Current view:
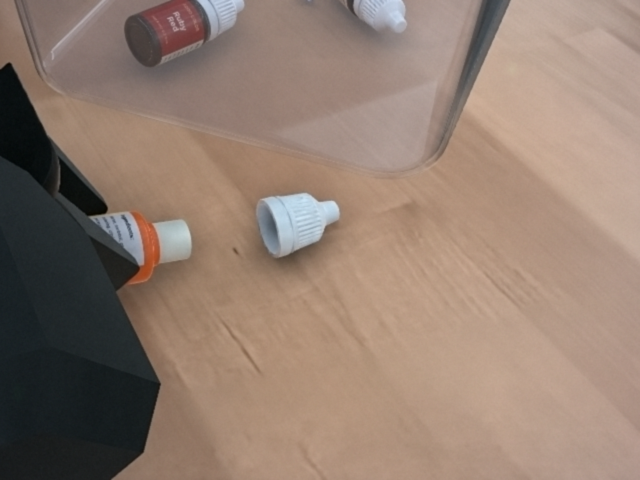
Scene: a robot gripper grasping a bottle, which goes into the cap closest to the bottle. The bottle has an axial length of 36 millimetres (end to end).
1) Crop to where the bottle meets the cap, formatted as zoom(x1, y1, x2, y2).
zoom(120, 110, 330, 320)
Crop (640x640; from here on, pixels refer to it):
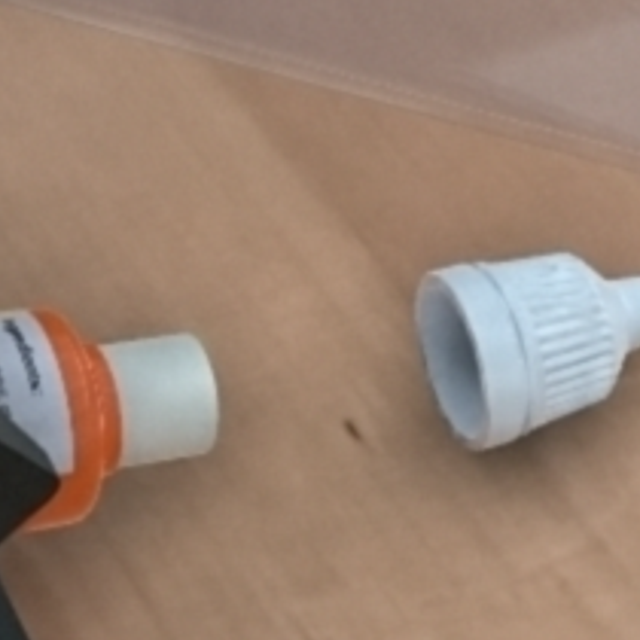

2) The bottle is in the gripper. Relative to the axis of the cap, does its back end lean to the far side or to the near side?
Near side

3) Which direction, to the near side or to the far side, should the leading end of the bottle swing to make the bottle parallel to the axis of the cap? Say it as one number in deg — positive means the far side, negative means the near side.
-9

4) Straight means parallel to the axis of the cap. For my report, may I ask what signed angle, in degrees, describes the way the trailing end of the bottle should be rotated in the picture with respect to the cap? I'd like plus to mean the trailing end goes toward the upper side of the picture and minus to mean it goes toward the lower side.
-6°
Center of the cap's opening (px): (451, 362)
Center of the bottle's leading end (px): (193, 393)
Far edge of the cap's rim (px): (428, 368)
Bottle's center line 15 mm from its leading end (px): (29, 419)
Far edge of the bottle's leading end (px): (173, 398)
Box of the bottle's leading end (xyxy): [170, 333, 218, 453]
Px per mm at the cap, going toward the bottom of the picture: 10.8
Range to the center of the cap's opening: 22.5 cm
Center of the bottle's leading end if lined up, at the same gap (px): (201, 431)
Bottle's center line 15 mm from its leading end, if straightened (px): (27, 438)
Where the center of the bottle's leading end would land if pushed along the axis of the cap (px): (445, 325)
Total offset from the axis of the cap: 0.36 cm
